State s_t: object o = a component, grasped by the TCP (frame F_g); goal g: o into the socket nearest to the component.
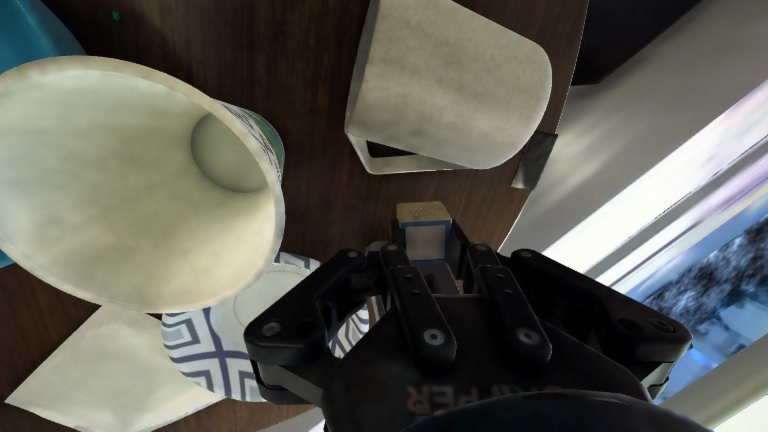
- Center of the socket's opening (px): (418, 297)
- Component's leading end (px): (421, 252)
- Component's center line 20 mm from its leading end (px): (422, 225)
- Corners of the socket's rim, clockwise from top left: (388, 282), (433, 273), (451, 314), (400, 325)
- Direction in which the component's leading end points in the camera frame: [0.04, 0.92, 0.40]
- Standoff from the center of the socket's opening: 22.9 mm
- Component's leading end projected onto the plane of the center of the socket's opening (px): (420, 274)
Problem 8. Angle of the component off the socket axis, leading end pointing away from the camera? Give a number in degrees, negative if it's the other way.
-16
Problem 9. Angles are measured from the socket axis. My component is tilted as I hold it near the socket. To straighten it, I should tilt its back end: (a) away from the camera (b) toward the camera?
b
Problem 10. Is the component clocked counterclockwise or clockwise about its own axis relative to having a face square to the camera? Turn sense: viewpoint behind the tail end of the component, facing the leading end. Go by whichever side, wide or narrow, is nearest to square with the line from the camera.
Counterclockwise
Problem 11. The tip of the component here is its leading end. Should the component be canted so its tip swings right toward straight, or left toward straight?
Left
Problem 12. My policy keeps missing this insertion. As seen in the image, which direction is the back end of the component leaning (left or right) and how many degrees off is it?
Left, 2 degrees
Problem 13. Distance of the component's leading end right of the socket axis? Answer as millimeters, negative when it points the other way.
0.8
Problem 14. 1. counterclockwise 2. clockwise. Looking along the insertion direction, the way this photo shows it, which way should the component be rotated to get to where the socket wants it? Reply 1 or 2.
1
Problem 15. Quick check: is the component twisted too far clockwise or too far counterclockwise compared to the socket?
clockwise
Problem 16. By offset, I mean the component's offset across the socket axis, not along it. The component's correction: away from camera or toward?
Toward the camera.
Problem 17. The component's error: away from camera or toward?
Away from the camera.
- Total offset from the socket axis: 18.8 mm
